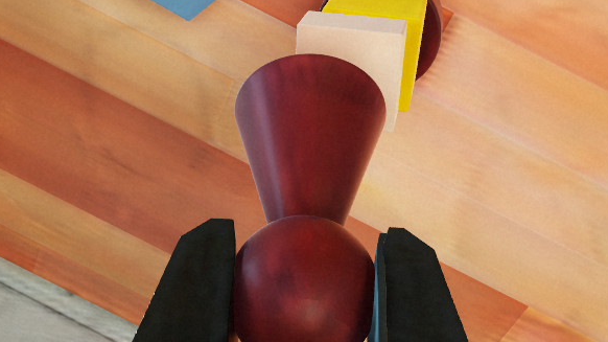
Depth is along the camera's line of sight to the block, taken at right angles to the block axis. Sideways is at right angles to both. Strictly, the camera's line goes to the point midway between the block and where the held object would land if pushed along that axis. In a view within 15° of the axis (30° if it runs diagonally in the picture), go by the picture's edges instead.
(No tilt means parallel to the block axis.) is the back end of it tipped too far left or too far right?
right
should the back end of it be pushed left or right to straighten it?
left
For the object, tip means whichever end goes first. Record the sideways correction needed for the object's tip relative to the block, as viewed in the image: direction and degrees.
Right, 17°
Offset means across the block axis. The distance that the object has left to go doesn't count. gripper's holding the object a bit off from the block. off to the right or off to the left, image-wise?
to the left
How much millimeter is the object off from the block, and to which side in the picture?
4.8 mm to the left
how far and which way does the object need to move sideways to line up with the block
4.8 mm right
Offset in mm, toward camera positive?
-7.5 mm
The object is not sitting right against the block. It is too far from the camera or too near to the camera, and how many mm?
Too far from the camera, by 7.5 mm.
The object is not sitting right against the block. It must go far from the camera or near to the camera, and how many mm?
Near to the camera, by 7.5 mm.
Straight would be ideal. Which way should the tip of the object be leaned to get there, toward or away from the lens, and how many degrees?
Away from the lens, 15°
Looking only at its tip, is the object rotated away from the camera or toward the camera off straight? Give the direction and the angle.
Toward the camera, 15°
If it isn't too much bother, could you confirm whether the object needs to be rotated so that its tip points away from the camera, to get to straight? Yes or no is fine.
Yes
